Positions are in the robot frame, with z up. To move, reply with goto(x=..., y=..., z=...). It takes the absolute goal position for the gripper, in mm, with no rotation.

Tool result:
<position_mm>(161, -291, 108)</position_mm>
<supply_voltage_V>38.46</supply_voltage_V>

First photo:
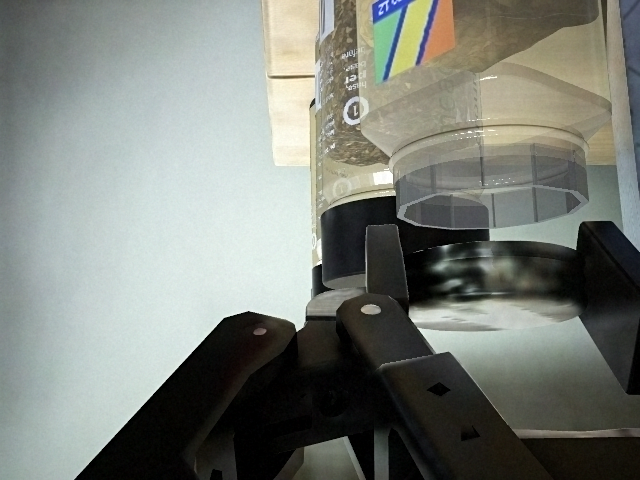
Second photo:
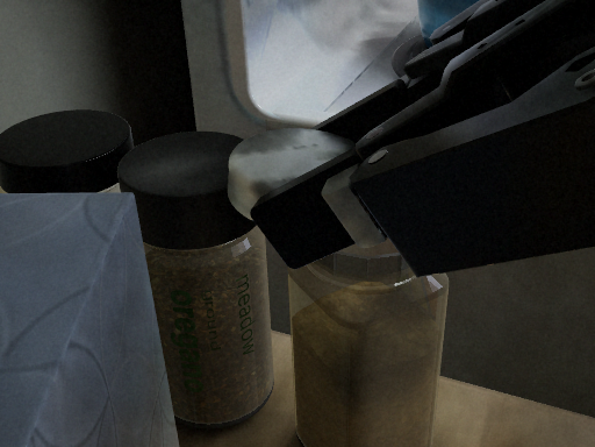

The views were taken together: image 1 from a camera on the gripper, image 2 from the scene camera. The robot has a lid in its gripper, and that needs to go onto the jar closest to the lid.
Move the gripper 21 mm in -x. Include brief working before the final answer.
Now at (161, -291, 108)
Move by (-21, 0, 0)
x: 161 - 21 = 140
y: -291 + 0 = -291
z: 108 + 0 = 108
So: goto(x=140, y=-291, z=108)
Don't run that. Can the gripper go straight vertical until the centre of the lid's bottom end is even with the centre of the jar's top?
goto(x=161, y=-291, z=100)
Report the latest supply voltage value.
38.46 V
